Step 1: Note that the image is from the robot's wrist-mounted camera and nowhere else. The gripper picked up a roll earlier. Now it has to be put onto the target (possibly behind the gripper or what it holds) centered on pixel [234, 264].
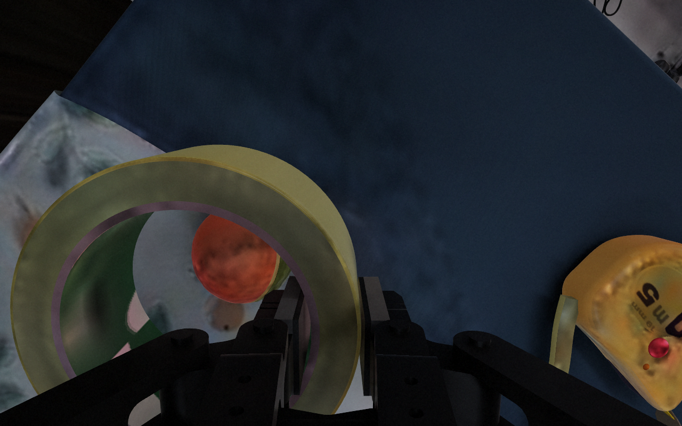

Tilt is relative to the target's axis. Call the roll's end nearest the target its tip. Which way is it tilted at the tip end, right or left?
right
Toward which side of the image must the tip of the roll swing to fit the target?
Left
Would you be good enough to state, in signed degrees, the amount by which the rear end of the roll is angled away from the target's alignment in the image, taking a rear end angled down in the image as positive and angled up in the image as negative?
+5°
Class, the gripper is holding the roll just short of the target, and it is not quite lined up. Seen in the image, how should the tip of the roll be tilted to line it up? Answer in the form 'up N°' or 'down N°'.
down 5°
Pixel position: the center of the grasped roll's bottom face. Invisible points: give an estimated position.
(226, 276)
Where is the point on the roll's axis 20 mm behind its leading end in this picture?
(211, 296)
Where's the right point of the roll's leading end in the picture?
(356, 276)
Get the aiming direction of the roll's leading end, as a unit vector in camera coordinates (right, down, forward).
[0.01, -0.22, 0.98]
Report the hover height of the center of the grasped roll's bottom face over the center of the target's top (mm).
17.7
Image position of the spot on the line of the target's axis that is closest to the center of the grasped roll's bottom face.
(226, 276)
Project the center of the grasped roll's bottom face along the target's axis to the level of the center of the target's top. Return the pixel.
(234, 264)
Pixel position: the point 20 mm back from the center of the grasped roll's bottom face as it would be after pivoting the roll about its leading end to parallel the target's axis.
(214, 291)
